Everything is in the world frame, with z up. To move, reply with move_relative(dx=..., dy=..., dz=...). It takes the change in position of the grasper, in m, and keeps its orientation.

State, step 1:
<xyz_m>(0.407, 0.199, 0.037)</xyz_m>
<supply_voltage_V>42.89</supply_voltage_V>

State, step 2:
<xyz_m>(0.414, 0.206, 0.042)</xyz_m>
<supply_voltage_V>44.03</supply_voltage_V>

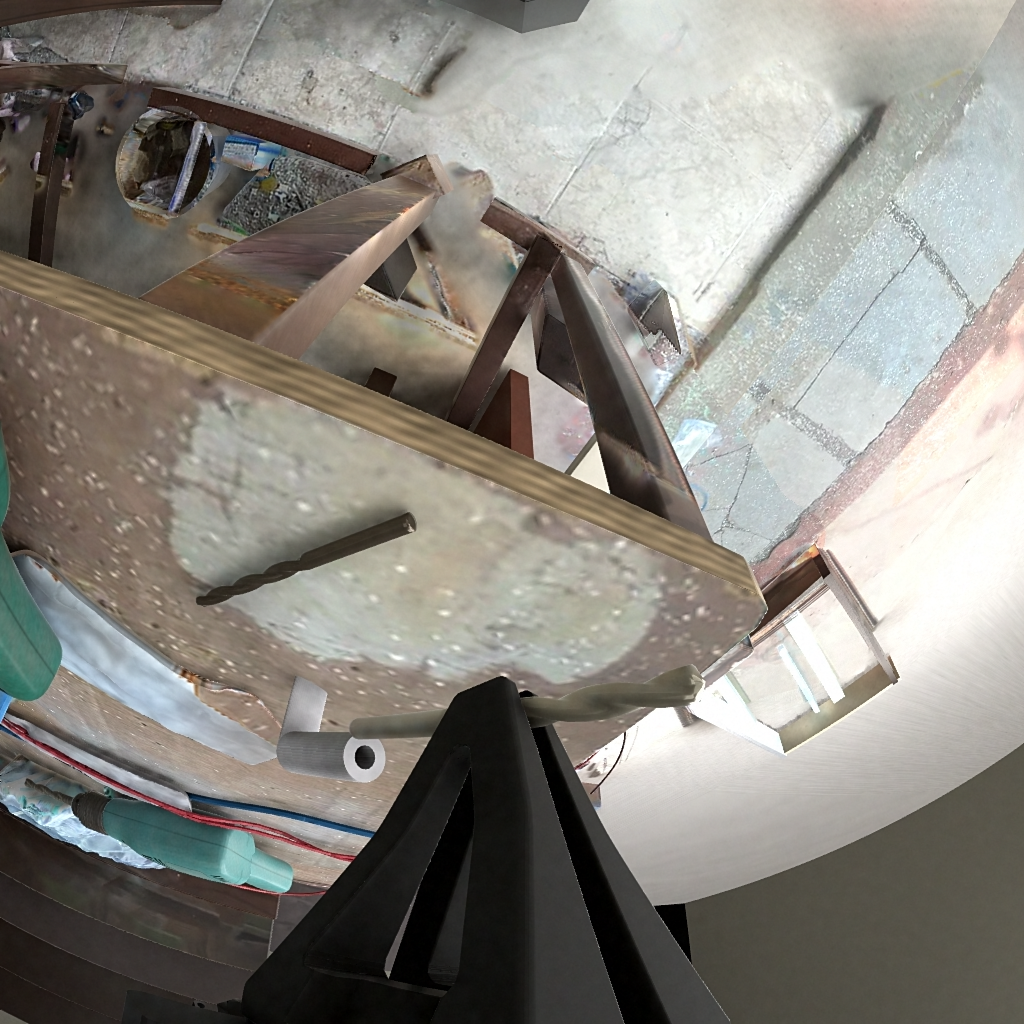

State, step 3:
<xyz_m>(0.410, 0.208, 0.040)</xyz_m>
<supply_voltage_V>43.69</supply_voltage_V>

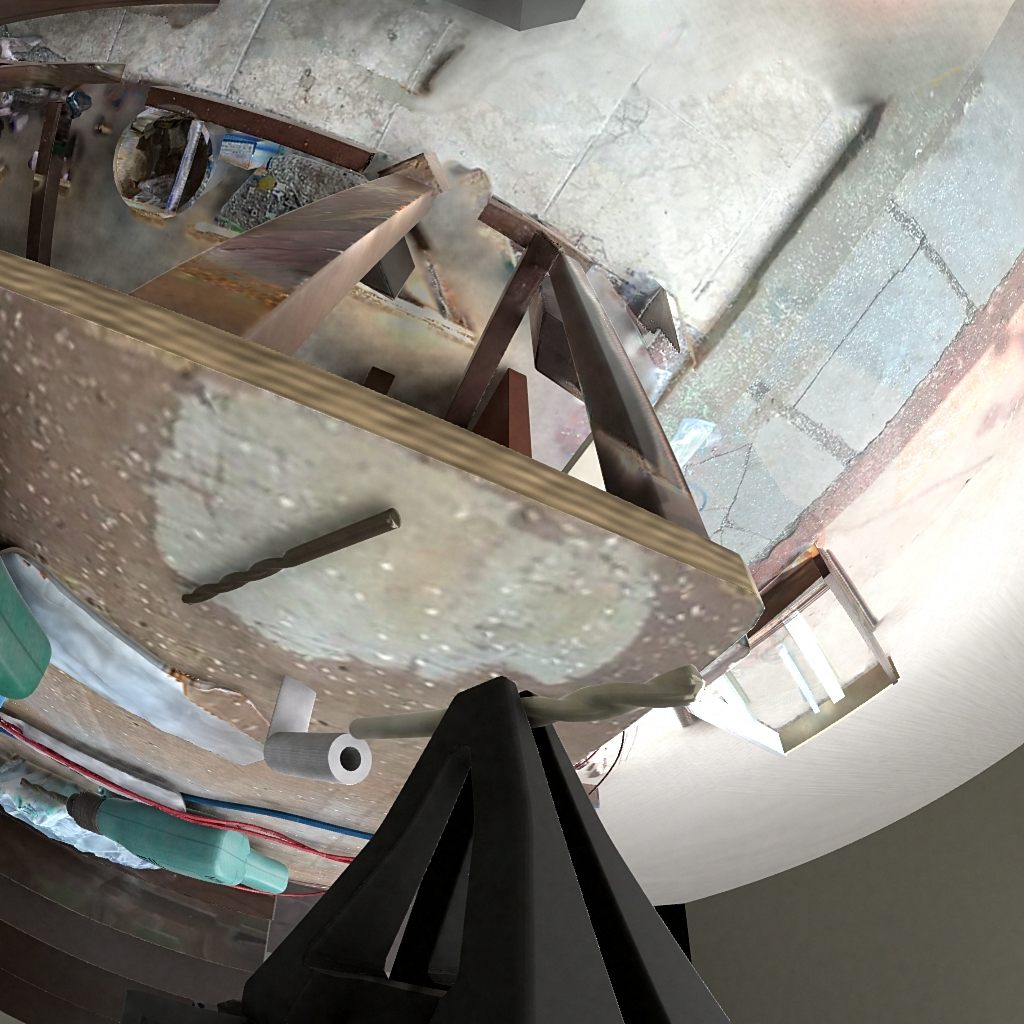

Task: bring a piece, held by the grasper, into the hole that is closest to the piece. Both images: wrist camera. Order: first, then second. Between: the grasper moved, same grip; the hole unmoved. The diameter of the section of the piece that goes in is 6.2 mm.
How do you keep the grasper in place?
move_relative(dx=0.000, dy=0.000, dz=0.000)
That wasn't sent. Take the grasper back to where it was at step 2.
move_relative(dx=0.004, dy=-0.002, dz=0.002)
